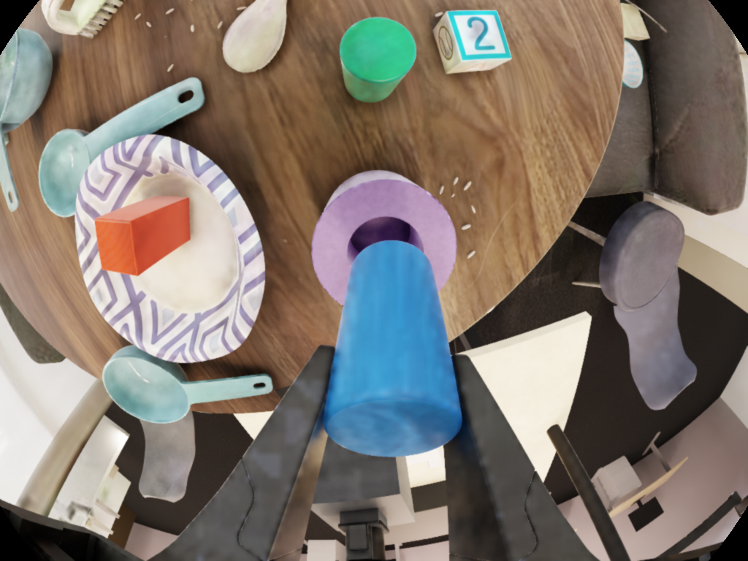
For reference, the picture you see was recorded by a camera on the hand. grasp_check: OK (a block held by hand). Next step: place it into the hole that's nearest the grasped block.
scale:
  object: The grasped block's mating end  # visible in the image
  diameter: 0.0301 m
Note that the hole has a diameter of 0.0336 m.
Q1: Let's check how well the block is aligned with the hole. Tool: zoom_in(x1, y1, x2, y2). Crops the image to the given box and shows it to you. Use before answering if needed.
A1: zoom_in(190, 90, 540, 440)
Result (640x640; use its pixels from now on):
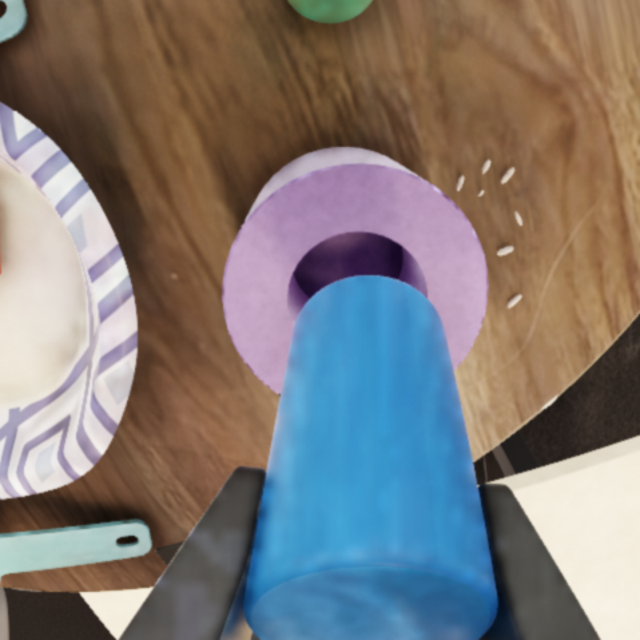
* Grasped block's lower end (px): (368, 340)
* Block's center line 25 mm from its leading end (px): (371, 427)
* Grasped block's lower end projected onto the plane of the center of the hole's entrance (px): (357, 298)
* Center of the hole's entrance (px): (358, 300)
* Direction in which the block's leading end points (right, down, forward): [0.03, -0.57, 0.82]
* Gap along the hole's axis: 24.7 mm
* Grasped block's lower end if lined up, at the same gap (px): (369, 343)

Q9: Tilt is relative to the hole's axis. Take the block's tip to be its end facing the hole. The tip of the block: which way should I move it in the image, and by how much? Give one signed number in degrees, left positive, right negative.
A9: 7°

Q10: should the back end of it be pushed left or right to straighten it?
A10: right

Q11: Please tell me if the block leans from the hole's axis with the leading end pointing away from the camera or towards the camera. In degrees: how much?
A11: 8° towards

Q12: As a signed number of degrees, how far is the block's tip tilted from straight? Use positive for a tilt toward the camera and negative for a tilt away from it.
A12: +8°
